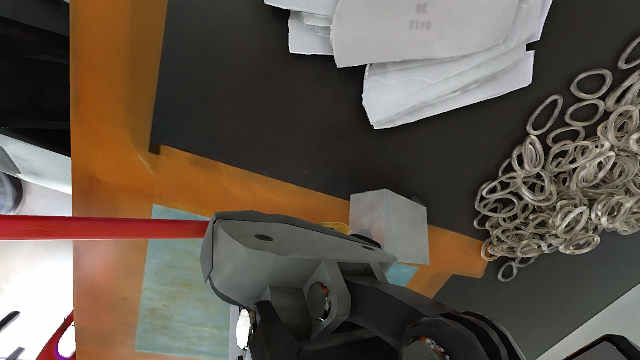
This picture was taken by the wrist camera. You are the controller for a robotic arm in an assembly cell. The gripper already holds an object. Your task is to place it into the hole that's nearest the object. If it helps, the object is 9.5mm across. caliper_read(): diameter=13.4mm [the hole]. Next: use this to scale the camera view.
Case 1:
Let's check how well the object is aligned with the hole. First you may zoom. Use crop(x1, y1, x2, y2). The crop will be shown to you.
crop(320, 170, 420, 270)
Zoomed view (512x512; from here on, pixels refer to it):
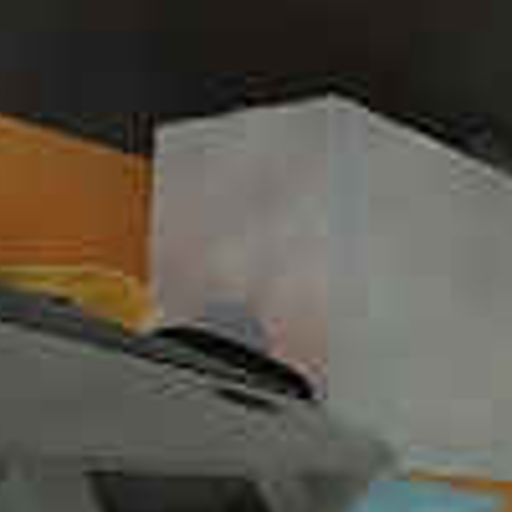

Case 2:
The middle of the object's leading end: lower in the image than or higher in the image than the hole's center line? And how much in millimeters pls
Higher, 3.8 mm

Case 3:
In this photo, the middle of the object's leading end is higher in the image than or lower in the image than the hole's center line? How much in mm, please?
Higher, 3.8 mm

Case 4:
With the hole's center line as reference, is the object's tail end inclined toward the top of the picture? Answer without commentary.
No

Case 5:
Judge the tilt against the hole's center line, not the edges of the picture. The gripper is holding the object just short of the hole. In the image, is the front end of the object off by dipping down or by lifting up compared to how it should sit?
up

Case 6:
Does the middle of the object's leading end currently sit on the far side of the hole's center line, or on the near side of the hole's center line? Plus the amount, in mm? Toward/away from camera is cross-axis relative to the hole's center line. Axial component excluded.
Far side, 3.9 mm

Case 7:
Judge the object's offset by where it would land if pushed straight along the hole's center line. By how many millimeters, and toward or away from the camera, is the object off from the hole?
3.9 mm away from the camera.

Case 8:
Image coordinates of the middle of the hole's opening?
[225, 354]

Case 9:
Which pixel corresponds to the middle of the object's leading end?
[162, 308]

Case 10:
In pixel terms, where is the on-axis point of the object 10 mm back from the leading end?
[106, 308]

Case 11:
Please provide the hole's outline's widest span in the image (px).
113 px

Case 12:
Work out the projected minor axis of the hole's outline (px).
89 px

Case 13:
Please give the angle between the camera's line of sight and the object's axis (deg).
40°

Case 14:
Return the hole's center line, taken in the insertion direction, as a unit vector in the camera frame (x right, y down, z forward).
[0.74, 0.28, 0.61]

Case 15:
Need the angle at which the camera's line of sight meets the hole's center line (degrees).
38°

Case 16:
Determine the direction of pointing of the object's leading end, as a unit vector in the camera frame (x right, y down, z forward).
[0.74, 0.15, 0.65]

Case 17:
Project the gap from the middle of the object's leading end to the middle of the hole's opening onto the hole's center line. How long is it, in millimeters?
8.2 mm

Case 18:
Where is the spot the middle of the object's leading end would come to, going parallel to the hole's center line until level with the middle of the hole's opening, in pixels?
[205, 317]
